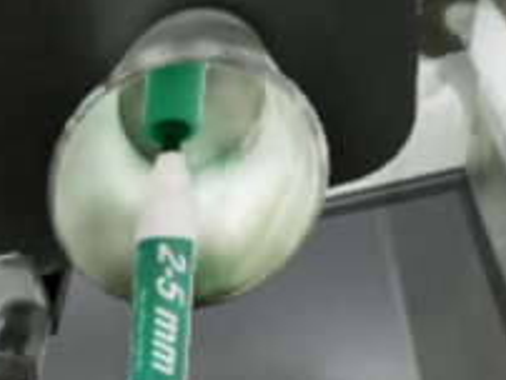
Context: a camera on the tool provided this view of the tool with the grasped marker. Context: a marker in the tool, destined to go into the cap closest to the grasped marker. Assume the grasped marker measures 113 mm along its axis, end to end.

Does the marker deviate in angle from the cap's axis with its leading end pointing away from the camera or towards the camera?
towards

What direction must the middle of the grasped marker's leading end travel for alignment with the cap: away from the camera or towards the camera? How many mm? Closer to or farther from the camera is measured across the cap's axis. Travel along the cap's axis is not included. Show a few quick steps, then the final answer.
Leading end at (169, 132), cap at (170, 131)
Gap along the axis ≈ 2.7 mm
Pushed straight in, it lands at (170, 123)
Its miss has a component of 8.1 px towards the camera
Scale that way ≈ 2.03 px/mm
Offset = 8.1 / 2.03 = 4.0 mm
Answer: 4.0 mm away
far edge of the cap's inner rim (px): (169, 143)
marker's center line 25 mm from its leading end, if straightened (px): (164, 220)
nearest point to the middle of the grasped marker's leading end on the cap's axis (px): (169, 140)
